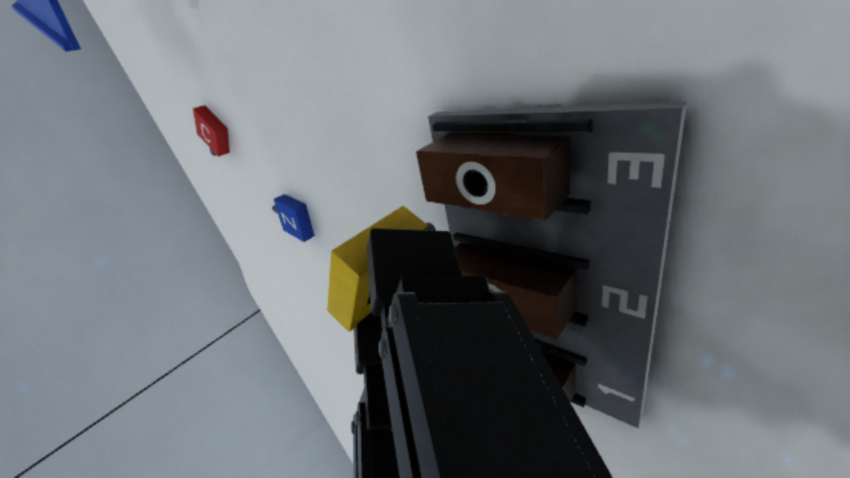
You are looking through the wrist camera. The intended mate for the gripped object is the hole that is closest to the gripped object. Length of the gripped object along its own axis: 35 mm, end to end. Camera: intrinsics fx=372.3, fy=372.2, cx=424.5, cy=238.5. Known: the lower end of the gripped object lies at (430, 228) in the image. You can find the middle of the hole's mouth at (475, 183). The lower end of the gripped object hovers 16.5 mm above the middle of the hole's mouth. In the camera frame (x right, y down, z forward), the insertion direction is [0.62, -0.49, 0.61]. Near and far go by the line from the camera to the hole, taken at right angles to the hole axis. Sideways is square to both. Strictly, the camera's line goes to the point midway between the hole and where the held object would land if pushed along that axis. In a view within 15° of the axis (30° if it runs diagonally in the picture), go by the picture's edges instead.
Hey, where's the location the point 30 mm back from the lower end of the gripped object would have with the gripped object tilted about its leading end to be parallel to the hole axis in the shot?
(357, 285)
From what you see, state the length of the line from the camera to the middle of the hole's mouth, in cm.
11.6 cm
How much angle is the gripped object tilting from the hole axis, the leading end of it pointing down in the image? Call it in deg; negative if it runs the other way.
1
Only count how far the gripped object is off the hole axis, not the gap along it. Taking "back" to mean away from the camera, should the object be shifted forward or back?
forward
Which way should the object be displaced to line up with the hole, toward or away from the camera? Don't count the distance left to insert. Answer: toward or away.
toward
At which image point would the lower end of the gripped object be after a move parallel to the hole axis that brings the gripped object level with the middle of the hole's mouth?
(461, 204)
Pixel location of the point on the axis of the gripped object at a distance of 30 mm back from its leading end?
(356, 284)
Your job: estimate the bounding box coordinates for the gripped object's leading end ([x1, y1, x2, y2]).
[424, 221, 437, 236]
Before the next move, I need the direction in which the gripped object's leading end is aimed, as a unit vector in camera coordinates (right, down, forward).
[0.63, -0.47, 0.62]
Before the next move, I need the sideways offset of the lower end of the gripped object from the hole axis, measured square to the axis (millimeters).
10.3 mm
